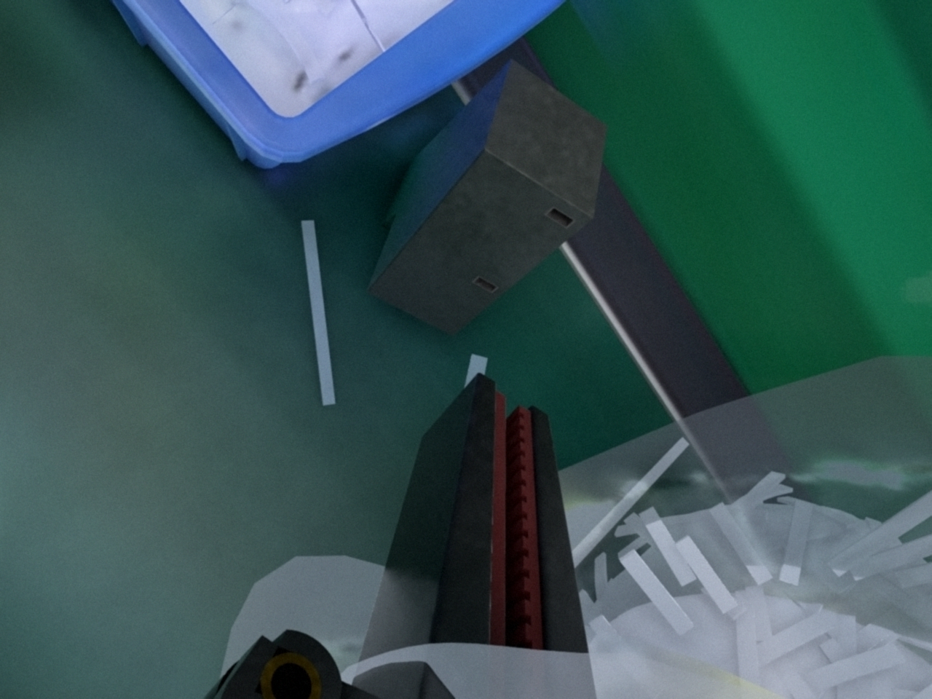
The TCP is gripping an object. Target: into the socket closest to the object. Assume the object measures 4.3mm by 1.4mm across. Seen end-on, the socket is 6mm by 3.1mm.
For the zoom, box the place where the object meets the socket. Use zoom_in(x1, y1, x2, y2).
zoom_in(430, 260, 590, 420)
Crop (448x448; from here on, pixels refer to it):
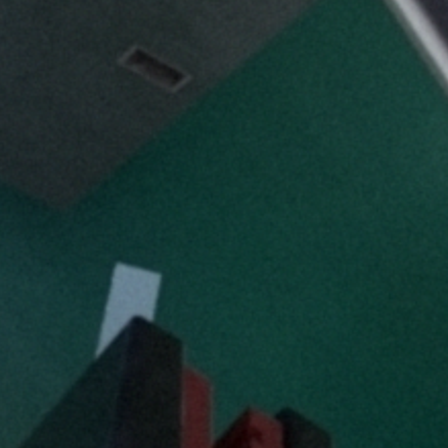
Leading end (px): (137, 274)
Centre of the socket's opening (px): (154, 69)
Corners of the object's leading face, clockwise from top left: (117, 263), (160, 274), (157, 285), (114, 273)
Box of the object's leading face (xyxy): [114, 263, 160, 285]
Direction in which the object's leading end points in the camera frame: [0.15, -0.64, 0.76]
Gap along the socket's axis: 25.2 mm
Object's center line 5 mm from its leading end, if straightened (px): (126, 317)
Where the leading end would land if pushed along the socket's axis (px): (186, 74)
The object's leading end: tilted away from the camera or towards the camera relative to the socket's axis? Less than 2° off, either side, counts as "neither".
Away
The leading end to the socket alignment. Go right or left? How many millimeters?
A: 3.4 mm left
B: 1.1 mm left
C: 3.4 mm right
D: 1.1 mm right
A
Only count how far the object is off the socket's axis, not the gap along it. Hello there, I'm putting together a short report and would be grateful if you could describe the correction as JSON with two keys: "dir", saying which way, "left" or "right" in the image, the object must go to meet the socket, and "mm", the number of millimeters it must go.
{"dir": "left", "mm": 3.4}
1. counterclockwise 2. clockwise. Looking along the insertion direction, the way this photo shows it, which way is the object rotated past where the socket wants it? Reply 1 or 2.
1
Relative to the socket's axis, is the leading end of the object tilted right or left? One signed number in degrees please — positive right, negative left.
-1
